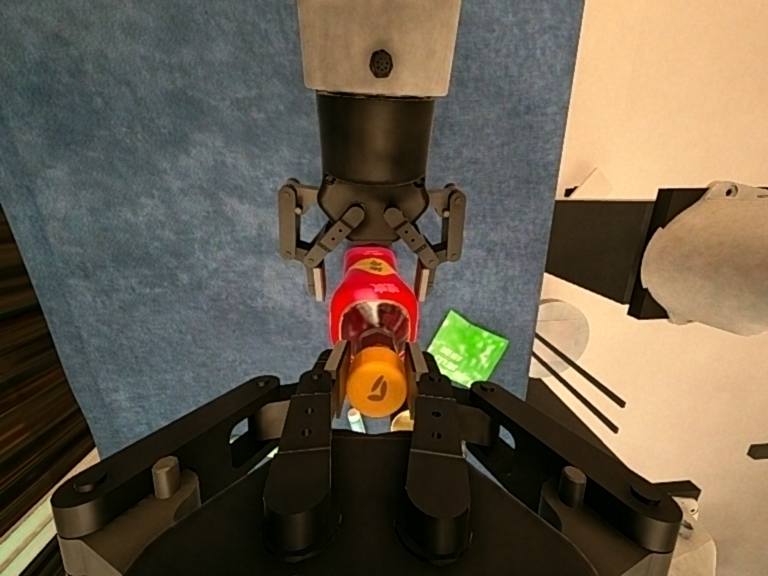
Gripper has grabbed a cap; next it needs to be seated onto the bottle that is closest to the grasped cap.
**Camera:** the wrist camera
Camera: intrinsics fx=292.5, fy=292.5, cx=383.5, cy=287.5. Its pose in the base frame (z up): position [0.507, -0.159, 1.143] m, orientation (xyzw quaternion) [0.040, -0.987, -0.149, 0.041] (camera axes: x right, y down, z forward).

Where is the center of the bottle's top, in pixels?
(378, 363)
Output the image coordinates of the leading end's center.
(377, 372)
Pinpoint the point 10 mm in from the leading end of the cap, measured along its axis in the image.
(376, 382)
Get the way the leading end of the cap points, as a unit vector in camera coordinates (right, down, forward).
[-0.01, -0.21, 0.98]
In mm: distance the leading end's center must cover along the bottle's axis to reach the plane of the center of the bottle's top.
5 mm
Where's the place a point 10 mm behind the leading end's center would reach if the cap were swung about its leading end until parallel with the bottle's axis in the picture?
(378, 383)
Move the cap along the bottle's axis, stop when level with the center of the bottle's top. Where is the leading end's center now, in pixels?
(376, 367)
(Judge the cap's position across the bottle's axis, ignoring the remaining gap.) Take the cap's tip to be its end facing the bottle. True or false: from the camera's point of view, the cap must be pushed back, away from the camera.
False
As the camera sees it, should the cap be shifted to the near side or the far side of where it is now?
the near side
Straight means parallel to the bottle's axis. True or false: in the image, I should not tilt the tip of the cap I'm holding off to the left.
False
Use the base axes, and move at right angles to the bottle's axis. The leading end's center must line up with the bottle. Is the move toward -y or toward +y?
-y
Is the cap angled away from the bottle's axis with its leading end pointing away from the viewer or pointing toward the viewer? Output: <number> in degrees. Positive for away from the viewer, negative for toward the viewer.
+6
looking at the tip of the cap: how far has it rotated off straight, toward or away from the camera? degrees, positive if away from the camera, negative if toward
+6°
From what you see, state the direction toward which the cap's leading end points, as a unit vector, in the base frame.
[-0.07, 0.09, -0.99]
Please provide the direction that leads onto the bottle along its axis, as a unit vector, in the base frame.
[0.00, 0.00, -1.00]
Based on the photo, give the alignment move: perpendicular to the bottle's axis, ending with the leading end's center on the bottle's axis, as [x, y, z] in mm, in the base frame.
[-0.6, -2.6, 0.0]
